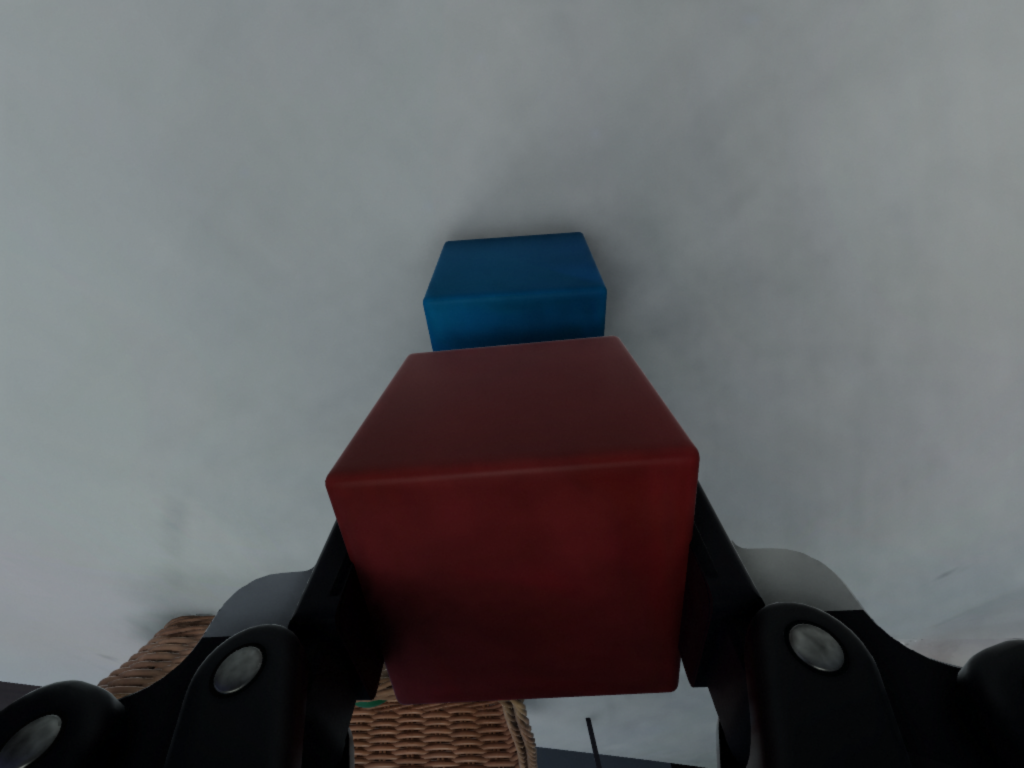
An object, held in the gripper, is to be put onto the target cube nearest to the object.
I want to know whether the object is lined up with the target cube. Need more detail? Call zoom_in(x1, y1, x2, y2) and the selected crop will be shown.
zoom_in(130, 178, 720, 768)
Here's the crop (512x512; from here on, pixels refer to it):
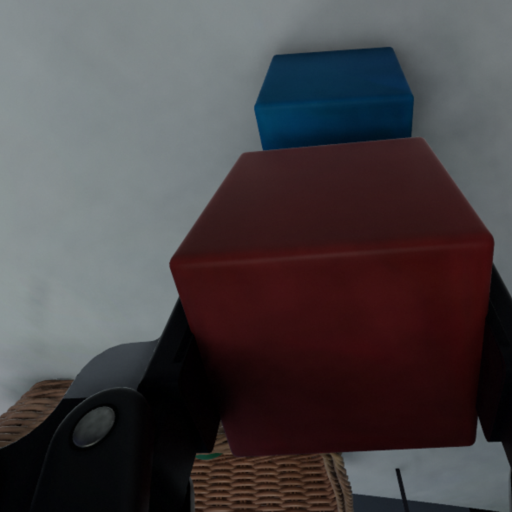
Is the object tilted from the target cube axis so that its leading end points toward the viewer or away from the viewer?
away
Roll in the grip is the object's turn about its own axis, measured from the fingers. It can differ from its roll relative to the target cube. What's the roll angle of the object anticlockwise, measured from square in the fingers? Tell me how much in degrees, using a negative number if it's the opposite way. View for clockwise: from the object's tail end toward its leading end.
1
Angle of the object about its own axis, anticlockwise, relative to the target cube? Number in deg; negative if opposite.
2
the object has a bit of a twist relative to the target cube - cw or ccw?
ccw
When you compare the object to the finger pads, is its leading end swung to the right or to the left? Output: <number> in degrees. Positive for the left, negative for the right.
0
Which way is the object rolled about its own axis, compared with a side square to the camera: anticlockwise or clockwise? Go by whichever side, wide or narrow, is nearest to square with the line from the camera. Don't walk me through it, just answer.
anticlockwise
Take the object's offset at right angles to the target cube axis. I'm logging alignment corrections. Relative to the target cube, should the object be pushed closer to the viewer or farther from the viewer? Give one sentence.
It should be pushed closer to the viewer.
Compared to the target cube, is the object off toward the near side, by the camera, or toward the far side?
Toward the far side, 2 mm.
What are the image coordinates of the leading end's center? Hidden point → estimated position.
(339, 222)
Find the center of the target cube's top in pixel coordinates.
(337, 167)
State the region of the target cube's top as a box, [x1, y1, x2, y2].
[251, 95, 415, 224]
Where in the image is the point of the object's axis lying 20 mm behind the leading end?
(340, 264)
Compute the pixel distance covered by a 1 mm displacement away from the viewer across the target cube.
2.4
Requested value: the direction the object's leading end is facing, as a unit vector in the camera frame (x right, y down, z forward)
[0.01, -0.41, 0.91]
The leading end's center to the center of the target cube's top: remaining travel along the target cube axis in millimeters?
25 mm
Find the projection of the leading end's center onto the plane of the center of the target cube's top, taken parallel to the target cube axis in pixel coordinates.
(337, 173)
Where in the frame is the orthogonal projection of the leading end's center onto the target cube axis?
(339, 216)
